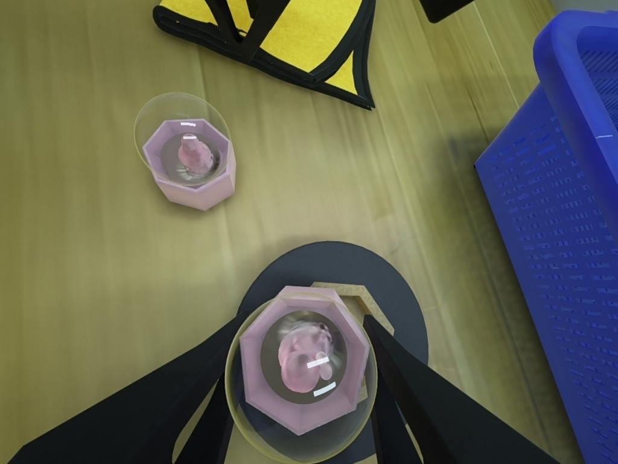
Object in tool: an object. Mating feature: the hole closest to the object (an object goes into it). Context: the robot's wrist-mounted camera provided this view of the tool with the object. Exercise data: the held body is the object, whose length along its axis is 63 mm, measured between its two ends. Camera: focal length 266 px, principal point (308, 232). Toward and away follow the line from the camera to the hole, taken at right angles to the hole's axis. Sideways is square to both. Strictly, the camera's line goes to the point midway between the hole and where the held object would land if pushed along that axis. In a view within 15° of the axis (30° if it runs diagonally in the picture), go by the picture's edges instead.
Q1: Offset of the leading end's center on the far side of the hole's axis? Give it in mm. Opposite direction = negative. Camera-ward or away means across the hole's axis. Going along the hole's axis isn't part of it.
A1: -18.8

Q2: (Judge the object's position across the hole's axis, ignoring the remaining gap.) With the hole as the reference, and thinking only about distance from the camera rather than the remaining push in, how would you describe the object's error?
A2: Closer to the camera than the target

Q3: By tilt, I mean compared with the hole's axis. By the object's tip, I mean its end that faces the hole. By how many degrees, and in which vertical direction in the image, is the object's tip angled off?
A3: 8° up

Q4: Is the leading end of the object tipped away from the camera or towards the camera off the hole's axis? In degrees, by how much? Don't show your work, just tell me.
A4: away, 13°

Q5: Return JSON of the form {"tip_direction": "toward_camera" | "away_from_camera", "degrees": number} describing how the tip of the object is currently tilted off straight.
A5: {"tip_direction": "away_from_camera", "degrees": 13}

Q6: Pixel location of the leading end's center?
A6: (306, 339)

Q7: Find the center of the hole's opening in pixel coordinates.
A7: (338, 342)

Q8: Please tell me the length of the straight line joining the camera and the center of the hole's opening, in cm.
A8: 14.6 cm

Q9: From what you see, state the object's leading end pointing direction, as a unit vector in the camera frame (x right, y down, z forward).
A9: [0.02, 0.22, 0.98]

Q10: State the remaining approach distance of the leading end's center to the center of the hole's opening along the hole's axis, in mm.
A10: 10.6 mm

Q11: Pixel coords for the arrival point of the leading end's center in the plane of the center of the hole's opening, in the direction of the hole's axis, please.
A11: (301, 336)
